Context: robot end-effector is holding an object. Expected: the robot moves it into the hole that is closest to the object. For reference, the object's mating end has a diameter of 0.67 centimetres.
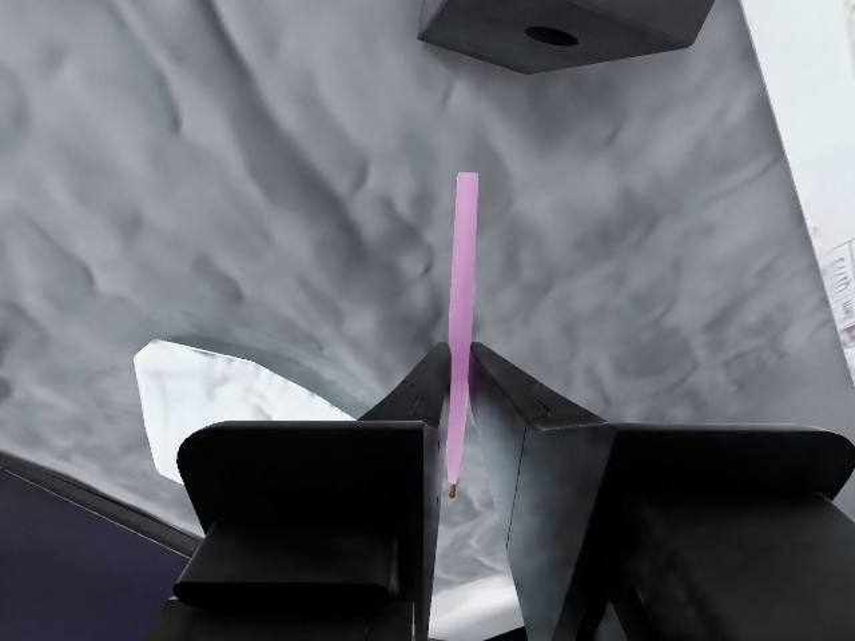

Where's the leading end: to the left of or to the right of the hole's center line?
left
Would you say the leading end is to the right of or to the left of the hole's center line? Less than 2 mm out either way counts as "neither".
left
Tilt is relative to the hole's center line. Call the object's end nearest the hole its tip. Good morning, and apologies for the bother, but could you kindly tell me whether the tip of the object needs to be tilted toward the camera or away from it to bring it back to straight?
Toward
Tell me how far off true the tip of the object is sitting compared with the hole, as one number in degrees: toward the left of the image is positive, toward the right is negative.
14°
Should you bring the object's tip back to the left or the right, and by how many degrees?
The right, 14°
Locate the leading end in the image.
[468, 172]
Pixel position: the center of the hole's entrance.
[551, 36]
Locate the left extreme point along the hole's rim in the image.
[523, 30]
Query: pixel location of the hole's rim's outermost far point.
[547, 43]
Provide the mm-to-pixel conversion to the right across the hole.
4.7
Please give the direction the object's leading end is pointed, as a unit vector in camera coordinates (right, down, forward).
[0.00, -0.91, -0.41]
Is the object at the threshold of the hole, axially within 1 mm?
no
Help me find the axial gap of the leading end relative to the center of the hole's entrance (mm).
30 mm
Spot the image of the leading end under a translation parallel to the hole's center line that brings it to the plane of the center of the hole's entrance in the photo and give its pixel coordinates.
[508, 23]
